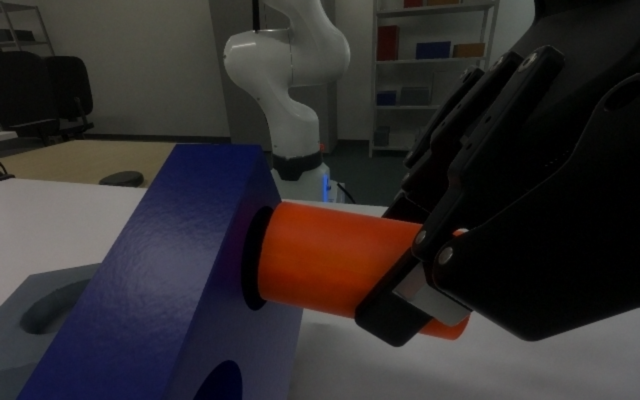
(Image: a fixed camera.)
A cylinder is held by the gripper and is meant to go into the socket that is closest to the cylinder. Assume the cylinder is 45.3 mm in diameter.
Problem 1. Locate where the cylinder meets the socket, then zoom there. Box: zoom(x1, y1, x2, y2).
zoom(190, 150, 410, 370)
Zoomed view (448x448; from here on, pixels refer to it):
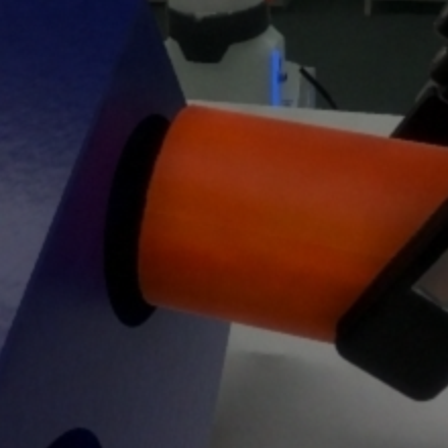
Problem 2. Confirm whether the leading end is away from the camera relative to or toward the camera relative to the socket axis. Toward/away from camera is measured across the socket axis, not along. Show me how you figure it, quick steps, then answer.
Leading end at [174, 201], socket at [150, 217]
Gap along the axis ≈ 4.0 mm
Pushed straight in, it lands at [157, 200]
Its miss has a component of 5.0 px away from the camera
Scale that way ≈ 1.57 px/mm
Offset = 5.0 / 1.57 = 3.2 mm
=> away
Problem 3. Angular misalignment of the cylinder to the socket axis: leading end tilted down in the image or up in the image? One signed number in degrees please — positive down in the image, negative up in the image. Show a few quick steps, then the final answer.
Leading end at [174, 201]
50 mm back along its center line: [394, 244]
If it were straight, that would be at [398, 220]
The difference has a component of 24.5 px down in the image
At about 4.74 px/mm, that's 24.5 / 4.74 = 5.2 mm
Its rear end leans asin(5.2 / 50) = 6° that way, so its leading end points up in the image
=> -6
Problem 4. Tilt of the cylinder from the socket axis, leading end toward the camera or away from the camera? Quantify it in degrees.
toward, 4 degrees
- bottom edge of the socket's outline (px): [138, 326]
